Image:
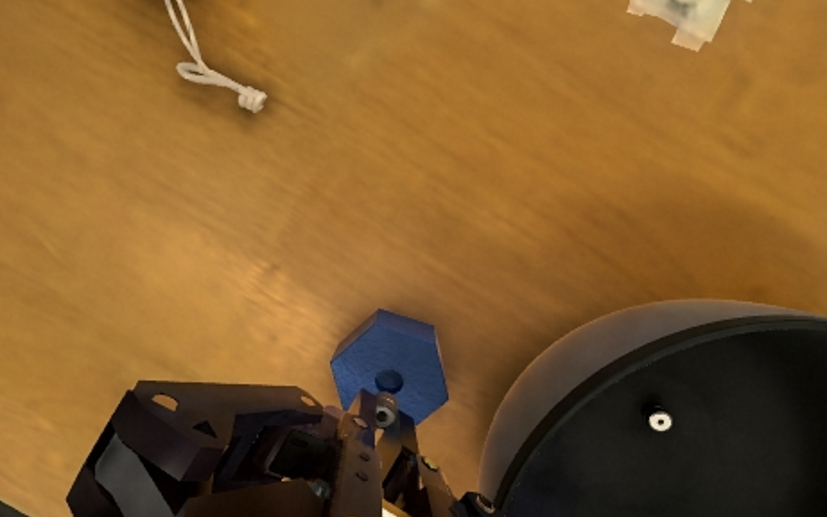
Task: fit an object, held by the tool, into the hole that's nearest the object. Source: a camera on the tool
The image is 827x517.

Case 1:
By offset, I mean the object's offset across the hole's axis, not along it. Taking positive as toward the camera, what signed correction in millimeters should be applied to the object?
-3 mm

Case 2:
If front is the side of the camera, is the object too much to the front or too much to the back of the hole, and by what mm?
Too much to the front, 3 mm.

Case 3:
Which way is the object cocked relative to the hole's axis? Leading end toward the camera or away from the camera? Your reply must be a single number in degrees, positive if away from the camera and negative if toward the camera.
0

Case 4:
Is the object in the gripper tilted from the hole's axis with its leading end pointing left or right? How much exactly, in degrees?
1° right

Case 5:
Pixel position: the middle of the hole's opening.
(389, 382)

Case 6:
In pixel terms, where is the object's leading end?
(384, 403)

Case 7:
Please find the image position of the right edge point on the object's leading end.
(397, 405)

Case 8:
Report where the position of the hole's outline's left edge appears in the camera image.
(375, 379)

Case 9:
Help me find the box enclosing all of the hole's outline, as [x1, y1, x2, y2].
[375, 369, 403, 394]

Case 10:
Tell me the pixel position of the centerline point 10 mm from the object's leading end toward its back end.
(382, 416)

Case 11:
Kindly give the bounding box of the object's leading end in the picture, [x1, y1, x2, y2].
[371, 391, 397, 415]

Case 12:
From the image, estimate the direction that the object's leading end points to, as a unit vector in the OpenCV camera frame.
[0.10, -0.22, 0.97]

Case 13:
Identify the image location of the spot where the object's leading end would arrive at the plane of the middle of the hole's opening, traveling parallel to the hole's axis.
(388, 375)

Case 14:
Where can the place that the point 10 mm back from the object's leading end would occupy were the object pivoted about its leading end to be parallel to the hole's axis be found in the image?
(382, 416)

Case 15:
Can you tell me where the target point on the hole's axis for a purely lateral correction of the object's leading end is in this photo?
(384, 410)
